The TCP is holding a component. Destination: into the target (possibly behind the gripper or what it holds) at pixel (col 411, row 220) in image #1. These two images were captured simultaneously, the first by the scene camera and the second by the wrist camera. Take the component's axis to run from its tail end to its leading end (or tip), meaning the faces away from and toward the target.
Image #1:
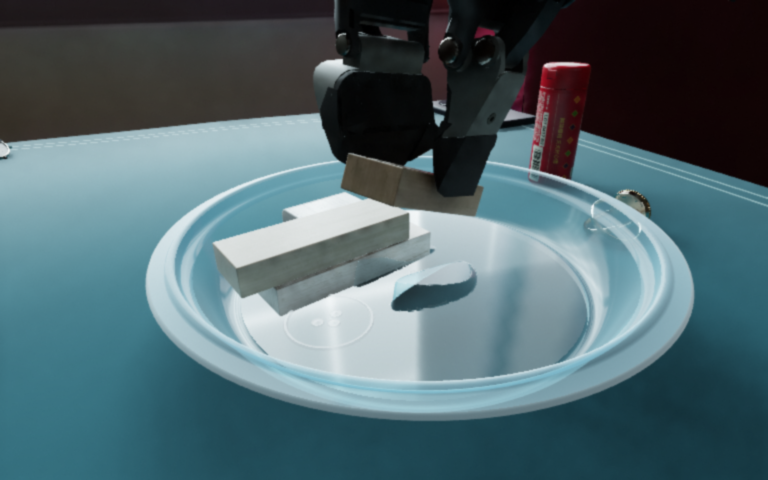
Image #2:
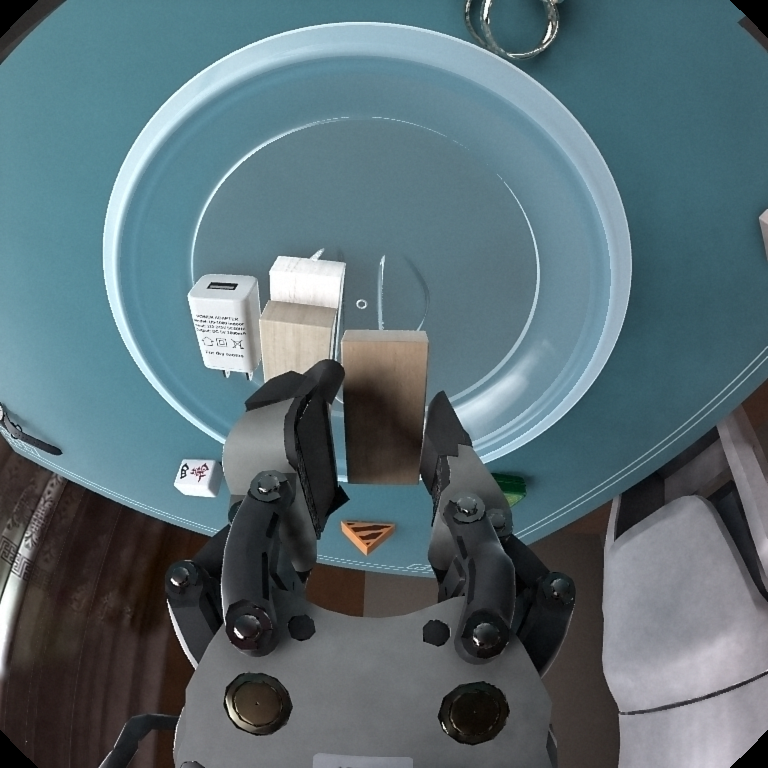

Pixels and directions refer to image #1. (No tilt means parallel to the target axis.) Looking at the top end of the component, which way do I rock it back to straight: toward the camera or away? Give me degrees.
Toward the camera, 17°
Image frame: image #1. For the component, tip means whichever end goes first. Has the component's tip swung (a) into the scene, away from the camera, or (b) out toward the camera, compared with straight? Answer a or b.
b
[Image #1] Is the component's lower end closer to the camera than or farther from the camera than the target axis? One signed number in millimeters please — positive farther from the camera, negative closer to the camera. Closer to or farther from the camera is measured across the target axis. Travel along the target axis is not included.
-18.7
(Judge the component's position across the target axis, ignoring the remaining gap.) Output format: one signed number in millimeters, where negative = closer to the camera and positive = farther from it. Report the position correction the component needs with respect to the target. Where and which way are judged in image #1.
18.7
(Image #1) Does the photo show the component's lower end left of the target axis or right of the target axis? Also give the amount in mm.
0.5 mm right
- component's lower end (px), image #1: [412, 203]
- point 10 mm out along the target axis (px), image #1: [411, 200]
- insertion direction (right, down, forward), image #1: [0.01, 0.89, 0.45]
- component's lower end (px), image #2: [384, 403]
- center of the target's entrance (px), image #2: [354, 349]
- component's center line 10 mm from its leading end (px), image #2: [384, 415]
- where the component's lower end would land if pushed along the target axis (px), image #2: [385, 374]
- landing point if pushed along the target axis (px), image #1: [411, 237]
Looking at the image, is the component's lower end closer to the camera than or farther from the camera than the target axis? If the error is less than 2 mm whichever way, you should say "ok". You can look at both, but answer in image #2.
farther
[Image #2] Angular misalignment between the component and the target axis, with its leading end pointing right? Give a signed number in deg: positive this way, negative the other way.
+1
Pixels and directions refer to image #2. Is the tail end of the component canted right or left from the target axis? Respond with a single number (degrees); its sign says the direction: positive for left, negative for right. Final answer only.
+1
